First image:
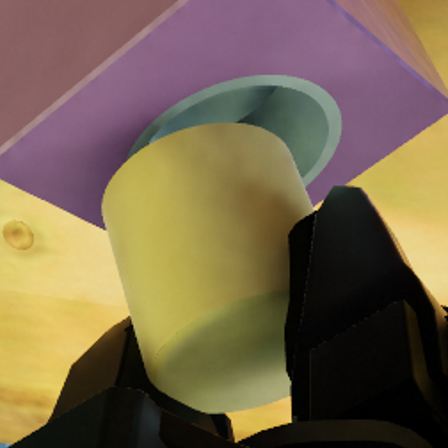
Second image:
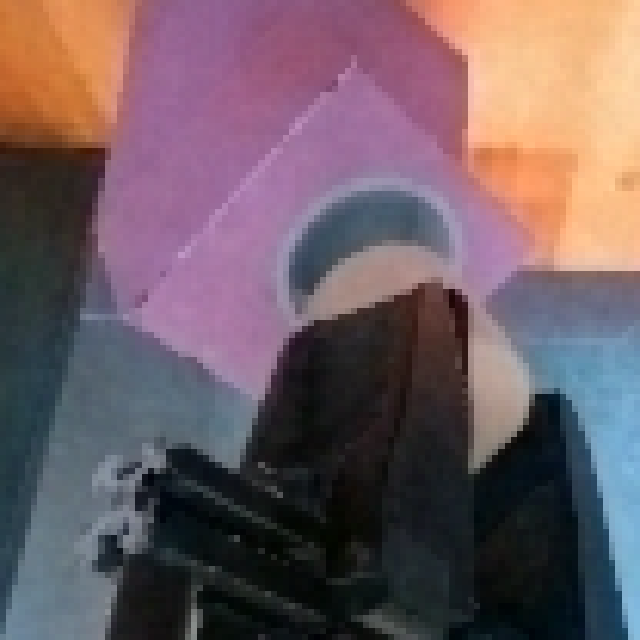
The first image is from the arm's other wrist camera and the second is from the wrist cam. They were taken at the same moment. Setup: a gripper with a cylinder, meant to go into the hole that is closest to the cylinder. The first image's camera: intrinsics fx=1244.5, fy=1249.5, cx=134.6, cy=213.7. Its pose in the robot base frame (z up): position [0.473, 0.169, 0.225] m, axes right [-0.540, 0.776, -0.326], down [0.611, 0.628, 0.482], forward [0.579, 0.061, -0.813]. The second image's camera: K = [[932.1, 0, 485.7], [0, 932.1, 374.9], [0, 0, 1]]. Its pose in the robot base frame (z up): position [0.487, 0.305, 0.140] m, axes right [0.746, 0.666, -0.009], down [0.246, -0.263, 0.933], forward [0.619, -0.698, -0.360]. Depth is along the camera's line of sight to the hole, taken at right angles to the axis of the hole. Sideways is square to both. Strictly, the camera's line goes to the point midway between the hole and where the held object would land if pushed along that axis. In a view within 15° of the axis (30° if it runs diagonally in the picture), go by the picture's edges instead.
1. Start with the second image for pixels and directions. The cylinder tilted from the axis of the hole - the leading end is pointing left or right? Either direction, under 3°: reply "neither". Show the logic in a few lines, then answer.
Leading end at x=384, y=318
10 mm back along its center line: x=404, y=350
If it were straight, that would be at x=405, y=348
The difference has a component of 1.6 px left
At about 6.11 px/mm, that's 1.6 / 6.11 = 0.3 mm
Its tail end leans asin(0.3 / 10) = 2° that way, so its leading end points right
Answer: neither
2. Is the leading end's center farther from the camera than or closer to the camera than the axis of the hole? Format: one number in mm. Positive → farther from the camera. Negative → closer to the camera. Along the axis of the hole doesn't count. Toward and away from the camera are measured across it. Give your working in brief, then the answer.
The second image: leading end at x=384, y=318, hole at x=373, y=269
The first image: leading end at x=198, y=190, hole at x=233, y=156
Let g be the gap along the axis, d the offset away from the second image's camera, and s the offset to the right in the second image
s ≈ -3.2 mm
In the second image it looks 7.8 mm out along the axis: 0.56 g + 0.83 d + 0.01 s = 7.8
In the first image it looks 2.7 mm out along the axis: 0.8 g + 0.1 d + 0.59 s = 2.7
Solving: g = 5.0 mm, d = 6.1 mm
Answer: 6.1
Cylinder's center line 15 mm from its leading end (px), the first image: x=226, y=273
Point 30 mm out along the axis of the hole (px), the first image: x=299, y=324
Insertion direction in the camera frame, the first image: [-0.25, -0.77, 0.58]
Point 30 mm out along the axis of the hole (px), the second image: x=441, y=363
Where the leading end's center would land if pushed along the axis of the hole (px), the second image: x=374, y=304
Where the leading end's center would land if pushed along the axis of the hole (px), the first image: x=188, y=164
